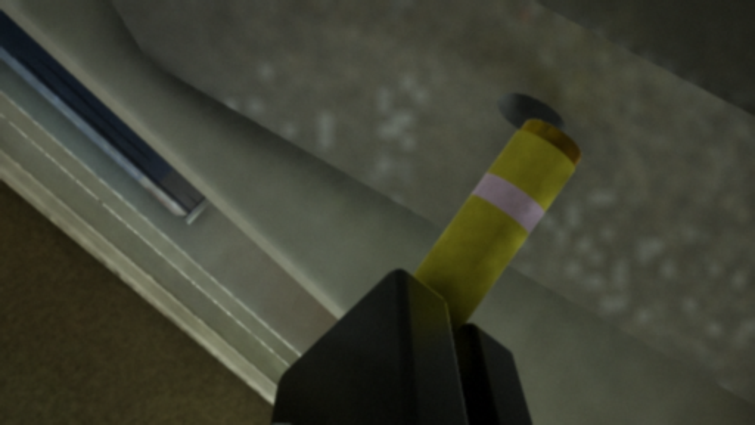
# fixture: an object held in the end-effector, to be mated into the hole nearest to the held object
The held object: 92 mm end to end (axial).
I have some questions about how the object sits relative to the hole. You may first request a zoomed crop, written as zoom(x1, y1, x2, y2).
zoom(380, 10, 750, 380)
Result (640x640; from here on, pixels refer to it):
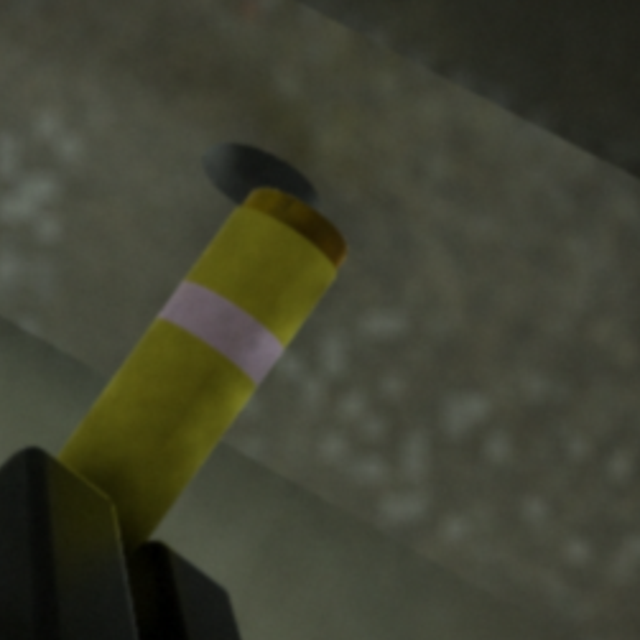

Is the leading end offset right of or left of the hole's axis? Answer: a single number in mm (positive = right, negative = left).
3.8

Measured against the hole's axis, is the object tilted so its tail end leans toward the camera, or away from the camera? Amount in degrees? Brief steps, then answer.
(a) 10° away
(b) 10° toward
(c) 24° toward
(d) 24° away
If it were straight, the object would be seen about 63° from end-on
It's seen about 73° from end-on
Its tail end leans 73 - 63 = 10° away from the camera, so its leading end points toward the camera
Answer: a

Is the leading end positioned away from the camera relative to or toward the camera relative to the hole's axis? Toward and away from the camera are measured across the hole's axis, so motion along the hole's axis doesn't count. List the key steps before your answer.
Leading end at (302, 218), hole at (259, 183)
Gap along the axis ≈ 4.4 mm
Pushed straight in, it lands at (330, 166)
Its miss has a component of 46.8 px toward the camera
Scale that way ≈ 7.05 px/mm
Offset = 46.8 / 7.05 = 6.6 mm
Answer: Toward

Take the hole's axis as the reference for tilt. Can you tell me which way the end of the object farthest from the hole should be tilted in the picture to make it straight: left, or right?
Right

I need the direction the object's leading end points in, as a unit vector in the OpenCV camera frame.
[0.59, -0.81, 0.05]

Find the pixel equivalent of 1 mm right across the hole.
13.6

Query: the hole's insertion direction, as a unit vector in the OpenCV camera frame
[0.50, -0.83, 0.24]

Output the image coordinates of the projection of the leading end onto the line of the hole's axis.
(233, 231)

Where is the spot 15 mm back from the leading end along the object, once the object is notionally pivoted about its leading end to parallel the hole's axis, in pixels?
(200, 406)
